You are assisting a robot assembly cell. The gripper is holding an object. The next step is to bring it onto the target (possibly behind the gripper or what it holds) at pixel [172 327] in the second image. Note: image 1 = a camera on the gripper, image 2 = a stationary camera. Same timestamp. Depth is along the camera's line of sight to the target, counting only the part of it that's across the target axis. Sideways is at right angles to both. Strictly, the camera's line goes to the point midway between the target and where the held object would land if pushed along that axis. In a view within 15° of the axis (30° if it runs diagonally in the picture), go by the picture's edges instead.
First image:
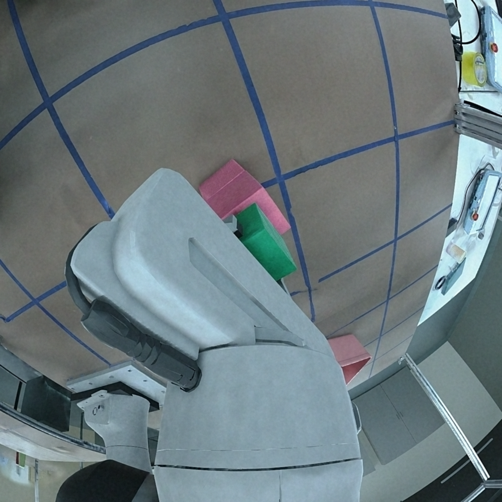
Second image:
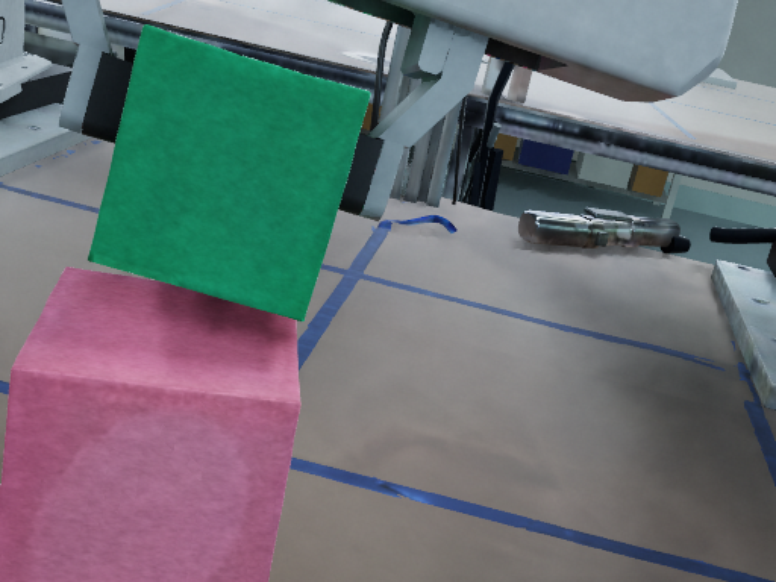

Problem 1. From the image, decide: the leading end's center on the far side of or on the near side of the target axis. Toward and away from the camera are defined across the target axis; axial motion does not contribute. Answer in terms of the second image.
Far side
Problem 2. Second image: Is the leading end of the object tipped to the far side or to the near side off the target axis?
Near side
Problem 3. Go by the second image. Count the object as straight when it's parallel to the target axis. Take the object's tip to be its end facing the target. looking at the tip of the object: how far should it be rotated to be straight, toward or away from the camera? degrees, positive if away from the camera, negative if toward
+7°
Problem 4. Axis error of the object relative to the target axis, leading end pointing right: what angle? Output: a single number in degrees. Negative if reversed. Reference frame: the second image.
-8
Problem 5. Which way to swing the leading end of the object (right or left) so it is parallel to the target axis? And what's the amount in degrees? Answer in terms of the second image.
8° right
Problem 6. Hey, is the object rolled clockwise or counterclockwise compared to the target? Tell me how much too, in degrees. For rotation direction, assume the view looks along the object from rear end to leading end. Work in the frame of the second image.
1° counterclockwise
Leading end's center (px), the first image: (247, 236)
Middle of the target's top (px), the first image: (254, 226)
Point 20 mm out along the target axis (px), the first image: (260, 236)
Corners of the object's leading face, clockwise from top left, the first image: (209, 234), (255, 201), (283, 238), (239, 266)
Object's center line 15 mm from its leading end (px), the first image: (248, 244)
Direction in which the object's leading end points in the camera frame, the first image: [-0.09, -0.53, 0.84]
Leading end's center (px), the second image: (200, 266)
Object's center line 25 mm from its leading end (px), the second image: (231, 163)
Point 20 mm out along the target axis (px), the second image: (184, 244)
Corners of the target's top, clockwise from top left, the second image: (64, 264), (297, 299), (303, 404), (9, 364)
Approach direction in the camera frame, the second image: [-0.20, 0.92, 0.33]
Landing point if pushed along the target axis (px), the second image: (193, 313)
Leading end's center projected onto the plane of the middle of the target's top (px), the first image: (243, 230)
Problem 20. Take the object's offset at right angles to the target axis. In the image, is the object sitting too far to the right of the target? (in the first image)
No
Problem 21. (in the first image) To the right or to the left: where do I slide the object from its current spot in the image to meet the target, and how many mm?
To the right, 10.7 mm
